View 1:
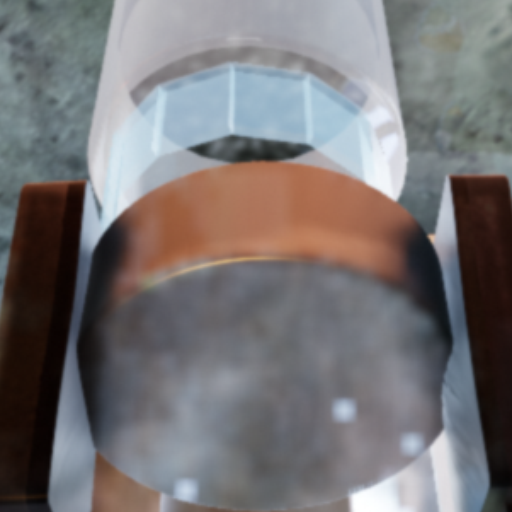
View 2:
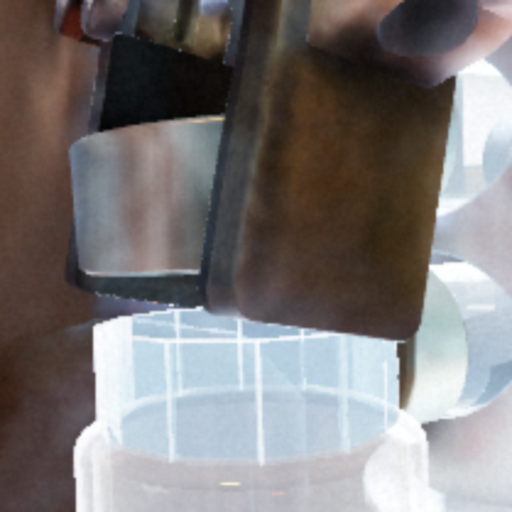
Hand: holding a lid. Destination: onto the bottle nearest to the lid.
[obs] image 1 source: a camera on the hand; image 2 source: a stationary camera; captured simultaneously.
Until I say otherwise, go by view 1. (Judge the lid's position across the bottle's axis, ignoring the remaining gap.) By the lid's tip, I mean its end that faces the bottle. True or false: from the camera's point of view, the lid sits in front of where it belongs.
False
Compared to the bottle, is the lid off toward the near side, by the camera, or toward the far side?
Toward the far side, 2.4 mm.
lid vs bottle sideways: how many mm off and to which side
2.1 mm, right
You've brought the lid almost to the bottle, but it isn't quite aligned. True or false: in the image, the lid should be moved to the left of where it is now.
True
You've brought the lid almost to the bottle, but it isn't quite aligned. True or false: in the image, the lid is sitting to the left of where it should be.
False
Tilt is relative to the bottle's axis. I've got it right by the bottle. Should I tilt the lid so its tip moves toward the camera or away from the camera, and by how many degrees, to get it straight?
Tip toward the camera, 2°
